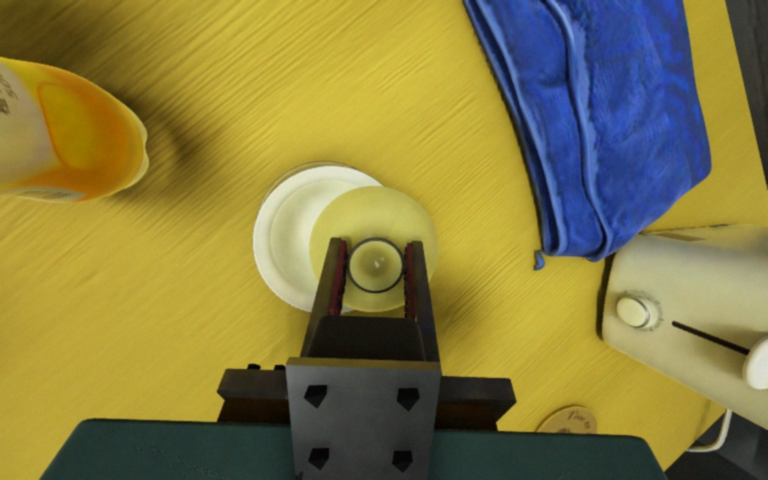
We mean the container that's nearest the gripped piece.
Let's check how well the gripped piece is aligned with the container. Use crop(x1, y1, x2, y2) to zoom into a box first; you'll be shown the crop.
crop(200, 40, 550, 390)
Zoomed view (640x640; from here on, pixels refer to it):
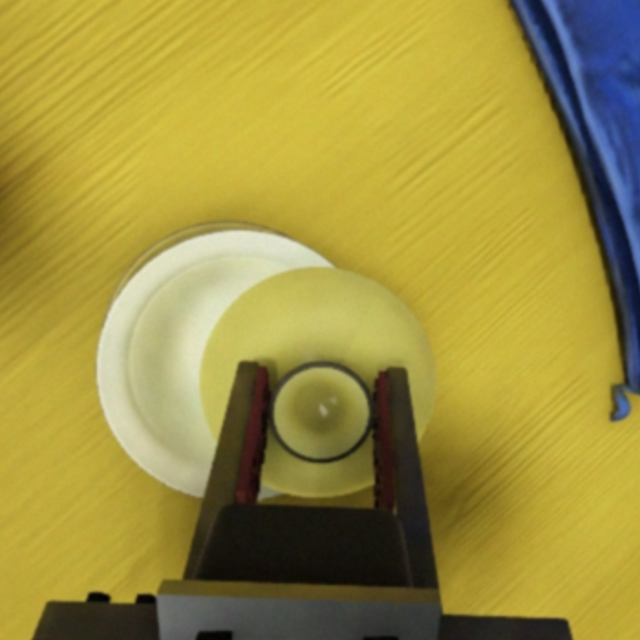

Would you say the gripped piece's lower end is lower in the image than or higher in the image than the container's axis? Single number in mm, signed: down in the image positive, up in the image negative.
3.6

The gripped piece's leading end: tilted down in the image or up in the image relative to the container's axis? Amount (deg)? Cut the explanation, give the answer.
Down, 1 degree

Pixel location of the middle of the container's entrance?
x=246, y=372

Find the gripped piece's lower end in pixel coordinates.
x=319, y=386

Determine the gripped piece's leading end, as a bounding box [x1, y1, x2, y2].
[200, 266, 435, 495]

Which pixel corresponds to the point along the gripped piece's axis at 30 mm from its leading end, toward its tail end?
x=321, y=412

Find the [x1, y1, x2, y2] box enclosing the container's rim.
[102, 236, 373, 495]

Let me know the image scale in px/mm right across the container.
3.1

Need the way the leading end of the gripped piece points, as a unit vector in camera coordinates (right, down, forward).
[-0.05, -0.20, 0.98]

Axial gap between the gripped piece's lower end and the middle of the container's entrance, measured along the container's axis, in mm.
Unclear from nearly end-on: roughly 1 to 20 mm. A side view would help.

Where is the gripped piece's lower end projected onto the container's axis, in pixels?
x=249, y=379

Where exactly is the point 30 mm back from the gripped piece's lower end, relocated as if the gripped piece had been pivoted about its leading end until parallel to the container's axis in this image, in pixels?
x=344, y=413

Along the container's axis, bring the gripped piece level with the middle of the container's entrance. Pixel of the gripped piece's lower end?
x=312, y=379

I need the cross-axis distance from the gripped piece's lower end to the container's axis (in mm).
22.1 mm

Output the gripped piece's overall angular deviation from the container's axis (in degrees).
12 degrees
